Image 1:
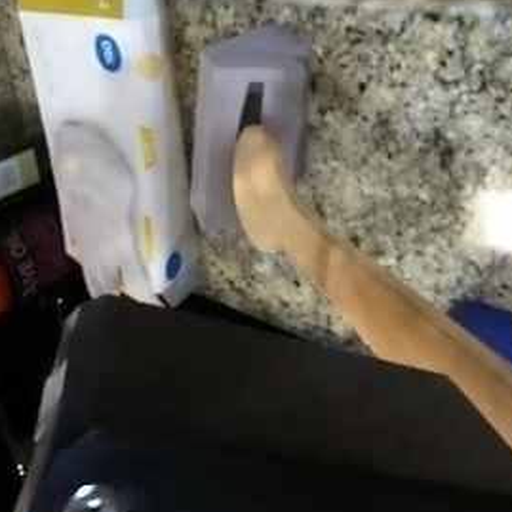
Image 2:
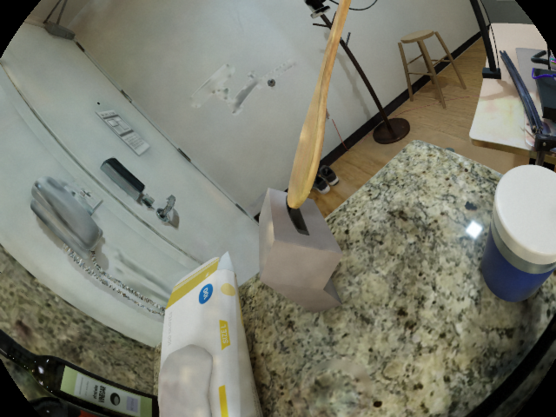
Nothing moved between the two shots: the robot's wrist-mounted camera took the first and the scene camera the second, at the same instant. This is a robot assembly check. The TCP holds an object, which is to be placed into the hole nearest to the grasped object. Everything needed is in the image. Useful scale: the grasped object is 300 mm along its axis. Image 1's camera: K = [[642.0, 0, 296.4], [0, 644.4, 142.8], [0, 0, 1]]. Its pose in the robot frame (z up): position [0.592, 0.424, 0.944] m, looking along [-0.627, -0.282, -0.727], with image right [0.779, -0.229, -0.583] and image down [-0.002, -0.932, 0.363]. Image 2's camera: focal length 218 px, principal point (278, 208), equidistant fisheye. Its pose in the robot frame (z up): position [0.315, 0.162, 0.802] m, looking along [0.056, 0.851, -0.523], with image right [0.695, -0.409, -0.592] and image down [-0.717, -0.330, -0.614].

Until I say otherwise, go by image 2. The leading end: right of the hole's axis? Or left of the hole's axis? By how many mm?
4.3 mm left

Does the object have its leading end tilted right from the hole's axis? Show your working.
Leading end at (290, 206)
50 mm back along its center line: (307, 149)
If it were straight, that would be at (310, 150)
The difference has a component of 3.9 px left
At about 1.25 px/mm, that's 3.9 / 1.25 = 3.1 mm
Its back end leans asin(3.1 / 50) = 4° that way, so its leading end points right
Answer: yes

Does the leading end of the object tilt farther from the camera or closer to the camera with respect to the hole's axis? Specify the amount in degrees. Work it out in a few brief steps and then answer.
If it were straight, the object would be seen about 68° from end-on
It's seen about 77° from end-on
Its back end leans 77 - 68 = 9° farther from the camera, so its leading end points closer to the camera
Answer: 9° closer

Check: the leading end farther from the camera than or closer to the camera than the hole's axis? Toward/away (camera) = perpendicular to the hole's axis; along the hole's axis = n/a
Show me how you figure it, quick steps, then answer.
Image 2: leading end at (290, 206), hole at (294, 211)
Image 1: leading end at (237, 167), hole at (247, 145)
Let g be the gap along the axis, d the offset away from image 2's camera, and s the offset to the right in image 2
s ≈ -4.3 mm
In image 2 it looks 2.8 mm out along the axis: 0.92 g + 0.38 d = 2.8
In image 1 it looks -12.2 mm across the axis (right is positive): 0.82 d + 0.58 s = -12.2
Solving: g = 7.9 mm, d = -11.8 mm
Answer: closer
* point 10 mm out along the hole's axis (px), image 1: (252, 152)
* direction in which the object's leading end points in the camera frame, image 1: [-0.33, -0.21, 0.92]
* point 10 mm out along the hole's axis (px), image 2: (297, 201)
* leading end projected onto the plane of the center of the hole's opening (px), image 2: (287, 214)
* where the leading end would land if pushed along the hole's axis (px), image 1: (233, 162)

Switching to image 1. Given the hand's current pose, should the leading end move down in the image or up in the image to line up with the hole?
up

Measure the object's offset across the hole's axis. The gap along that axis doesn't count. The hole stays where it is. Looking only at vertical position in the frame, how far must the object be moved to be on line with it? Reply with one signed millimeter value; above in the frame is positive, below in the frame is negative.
+9.3 mm
